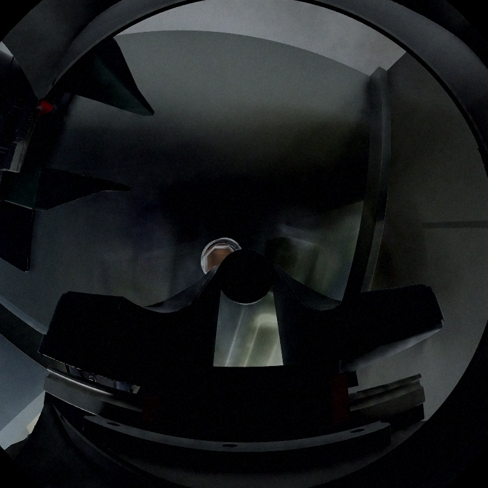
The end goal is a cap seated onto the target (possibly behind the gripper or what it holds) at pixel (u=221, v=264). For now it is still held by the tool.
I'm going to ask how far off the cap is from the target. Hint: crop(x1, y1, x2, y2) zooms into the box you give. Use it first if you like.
crop(150, 200, 300, 350)
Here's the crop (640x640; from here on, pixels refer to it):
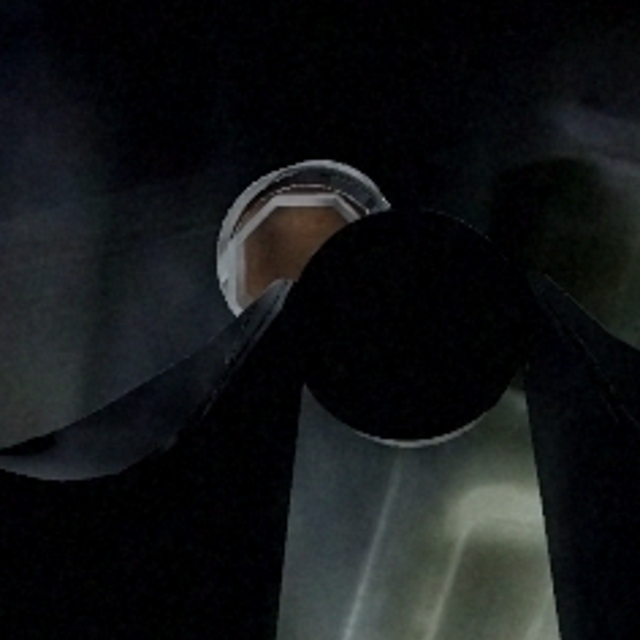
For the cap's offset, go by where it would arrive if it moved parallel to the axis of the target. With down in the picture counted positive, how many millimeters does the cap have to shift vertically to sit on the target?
-8.5 mm
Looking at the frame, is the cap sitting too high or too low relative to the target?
Too low
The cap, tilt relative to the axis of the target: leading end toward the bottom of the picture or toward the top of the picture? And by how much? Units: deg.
20 degrees down
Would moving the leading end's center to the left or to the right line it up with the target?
left
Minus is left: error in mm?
18.6 mm
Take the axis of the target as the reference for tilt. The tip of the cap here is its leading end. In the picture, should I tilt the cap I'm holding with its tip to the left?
Yes
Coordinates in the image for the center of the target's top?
(304, 274)
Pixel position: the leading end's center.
(410, 338)
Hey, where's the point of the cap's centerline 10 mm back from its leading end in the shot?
(408, 329)
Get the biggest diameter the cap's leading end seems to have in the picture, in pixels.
215
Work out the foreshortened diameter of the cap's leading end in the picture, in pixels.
211
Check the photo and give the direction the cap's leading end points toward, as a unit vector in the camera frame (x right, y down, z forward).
[0.04, 0.31, 0.95]
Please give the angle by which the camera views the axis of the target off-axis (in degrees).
8
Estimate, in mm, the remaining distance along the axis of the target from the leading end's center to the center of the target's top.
Unclear from nearly end-on: about 4 to 22 mm. A look from the side would settle it.
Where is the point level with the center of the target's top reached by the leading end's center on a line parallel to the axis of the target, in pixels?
(403, 318)
